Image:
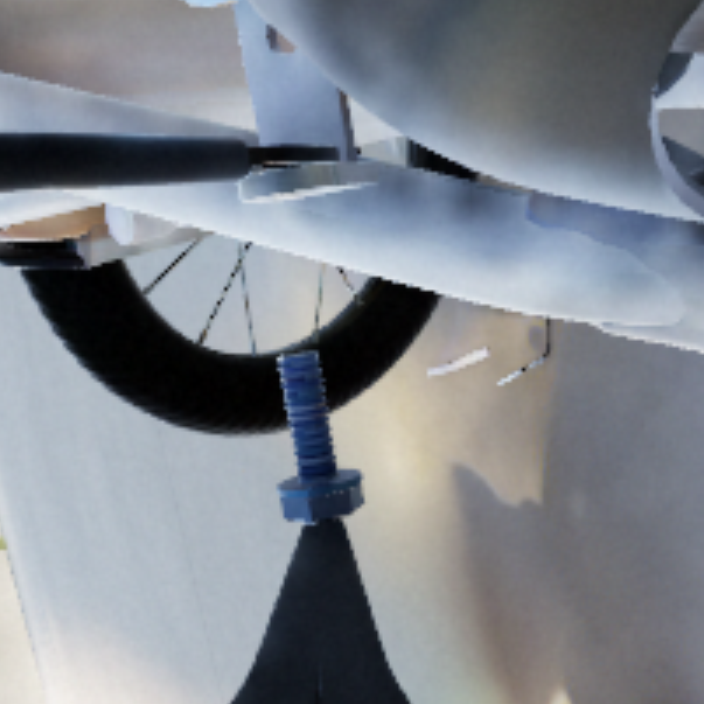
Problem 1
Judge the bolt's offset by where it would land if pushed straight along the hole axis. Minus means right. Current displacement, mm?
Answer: 2.3 mm
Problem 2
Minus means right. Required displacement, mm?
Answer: -2.3 mm
